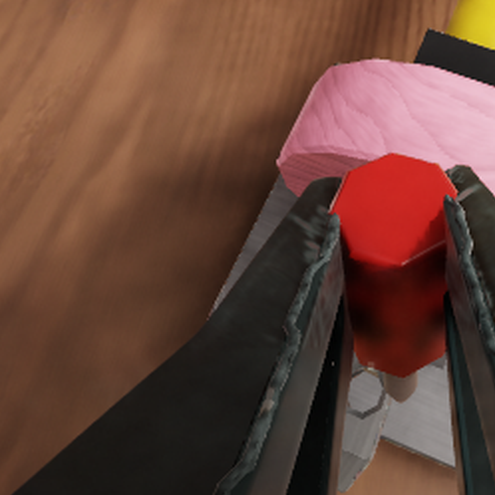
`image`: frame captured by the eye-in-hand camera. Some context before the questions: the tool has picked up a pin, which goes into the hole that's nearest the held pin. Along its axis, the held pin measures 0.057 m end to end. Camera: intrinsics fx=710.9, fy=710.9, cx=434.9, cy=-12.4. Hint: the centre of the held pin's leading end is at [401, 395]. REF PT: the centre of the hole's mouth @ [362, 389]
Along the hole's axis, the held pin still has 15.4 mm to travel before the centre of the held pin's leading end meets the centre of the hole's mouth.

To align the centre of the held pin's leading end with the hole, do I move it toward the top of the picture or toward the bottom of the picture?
Up

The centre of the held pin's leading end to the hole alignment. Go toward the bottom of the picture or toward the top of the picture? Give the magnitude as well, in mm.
2.1 mm up

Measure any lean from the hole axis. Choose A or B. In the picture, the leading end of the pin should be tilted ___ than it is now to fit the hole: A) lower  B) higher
B

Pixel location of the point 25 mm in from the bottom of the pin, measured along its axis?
[399, 327]

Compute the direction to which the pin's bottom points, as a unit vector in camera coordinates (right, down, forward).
[-0.02, 0.76, 0.65]

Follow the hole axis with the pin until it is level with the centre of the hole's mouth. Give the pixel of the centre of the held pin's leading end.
[401, 401]

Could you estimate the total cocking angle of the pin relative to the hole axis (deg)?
16
